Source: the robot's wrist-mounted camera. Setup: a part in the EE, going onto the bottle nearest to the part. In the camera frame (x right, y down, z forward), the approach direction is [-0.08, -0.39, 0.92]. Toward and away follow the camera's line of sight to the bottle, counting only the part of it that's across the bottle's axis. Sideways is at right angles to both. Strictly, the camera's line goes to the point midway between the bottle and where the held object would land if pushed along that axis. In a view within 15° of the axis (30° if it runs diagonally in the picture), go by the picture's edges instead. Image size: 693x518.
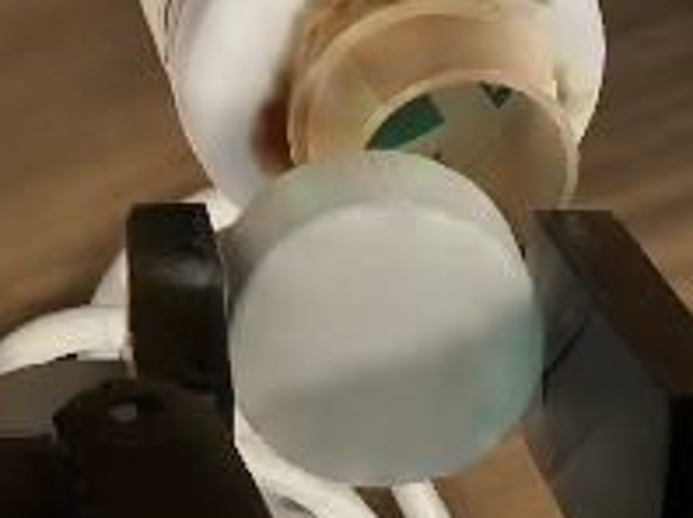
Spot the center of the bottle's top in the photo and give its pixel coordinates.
[461, 180]
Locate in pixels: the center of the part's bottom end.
[365, 290]
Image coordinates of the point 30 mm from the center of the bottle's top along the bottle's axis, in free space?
[580, 376]
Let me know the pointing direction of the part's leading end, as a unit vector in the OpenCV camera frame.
[0.03, -0.30, 0.95]
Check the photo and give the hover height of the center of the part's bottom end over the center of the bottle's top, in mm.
3 mm
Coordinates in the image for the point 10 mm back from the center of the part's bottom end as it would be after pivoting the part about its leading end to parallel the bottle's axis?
[395, 355]
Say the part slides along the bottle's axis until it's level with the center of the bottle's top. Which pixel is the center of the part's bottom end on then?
[356, 271]
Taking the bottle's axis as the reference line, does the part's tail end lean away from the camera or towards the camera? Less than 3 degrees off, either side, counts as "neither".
Towards
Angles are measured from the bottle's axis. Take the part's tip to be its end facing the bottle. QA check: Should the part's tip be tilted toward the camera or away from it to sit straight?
The tip should be tilted 8° toward the camera.
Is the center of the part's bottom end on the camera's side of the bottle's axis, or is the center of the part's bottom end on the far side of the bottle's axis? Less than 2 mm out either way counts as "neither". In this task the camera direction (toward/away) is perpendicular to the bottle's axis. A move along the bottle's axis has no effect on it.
Far side
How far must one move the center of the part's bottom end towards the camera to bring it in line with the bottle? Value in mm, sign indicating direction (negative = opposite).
+4
